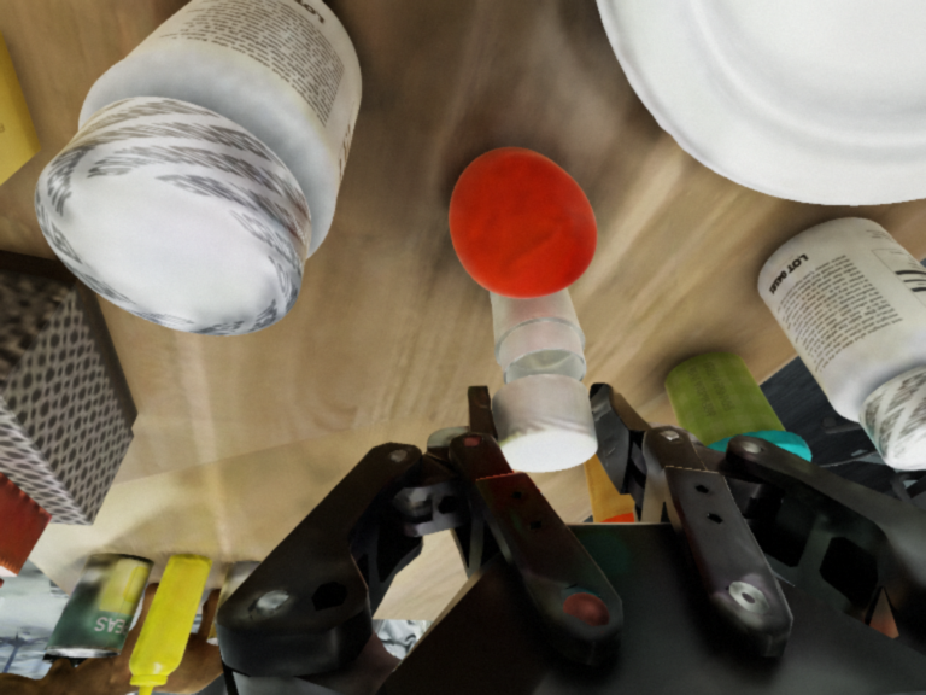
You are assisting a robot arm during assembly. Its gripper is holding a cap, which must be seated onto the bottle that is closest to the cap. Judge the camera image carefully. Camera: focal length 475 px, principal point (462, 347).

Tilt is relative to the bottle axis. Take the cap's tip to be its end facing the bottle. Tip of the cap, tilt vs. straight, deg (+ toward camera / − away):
4.8°
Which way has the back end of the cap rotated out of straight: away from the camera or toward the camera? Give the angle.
Away from the camera, 4.8°
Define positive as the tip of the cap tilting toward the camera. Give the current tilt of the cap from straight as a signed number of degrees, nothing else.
4.8
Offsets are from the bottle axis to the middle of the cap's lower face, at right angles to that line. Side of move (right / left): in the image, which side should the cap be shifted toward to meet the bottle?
Right
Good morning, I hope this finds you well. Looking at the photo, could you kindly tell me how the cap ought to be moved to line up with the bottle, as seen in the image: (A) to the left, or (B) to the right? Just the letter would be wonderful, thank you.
B
